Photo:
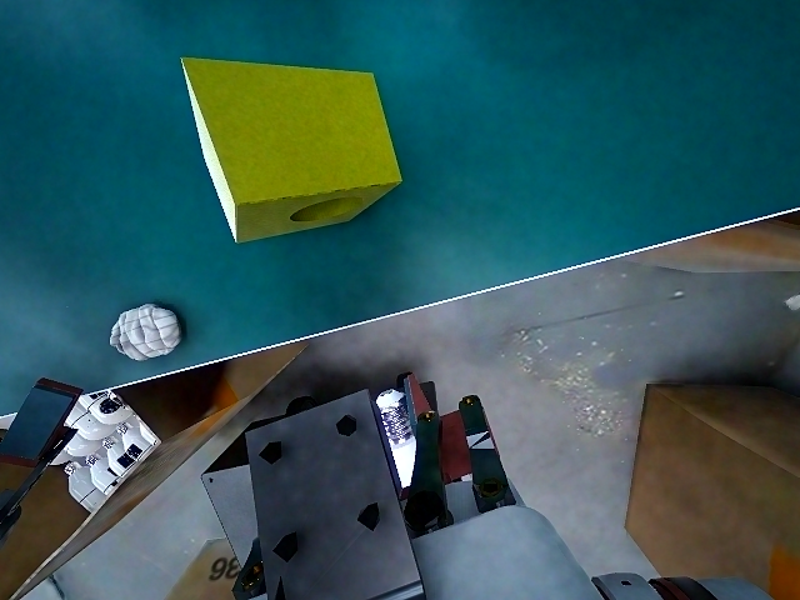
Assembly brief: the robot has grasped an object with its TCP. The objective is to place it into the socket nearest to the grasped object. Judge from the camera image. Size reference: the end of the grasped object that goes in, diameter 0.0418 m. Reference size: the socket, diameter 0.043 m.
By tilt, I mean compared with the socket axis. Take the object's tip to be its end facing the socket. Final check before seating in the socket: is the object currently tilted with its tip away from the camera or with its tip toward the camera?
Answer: It is tilted with its tip 10° away from the camera.
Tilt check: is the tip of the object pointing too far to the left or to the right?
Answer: left
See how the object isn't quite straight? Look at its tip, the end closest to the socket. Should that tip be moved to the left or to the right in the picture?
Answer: Right
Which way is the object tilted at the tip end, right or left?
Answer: Left
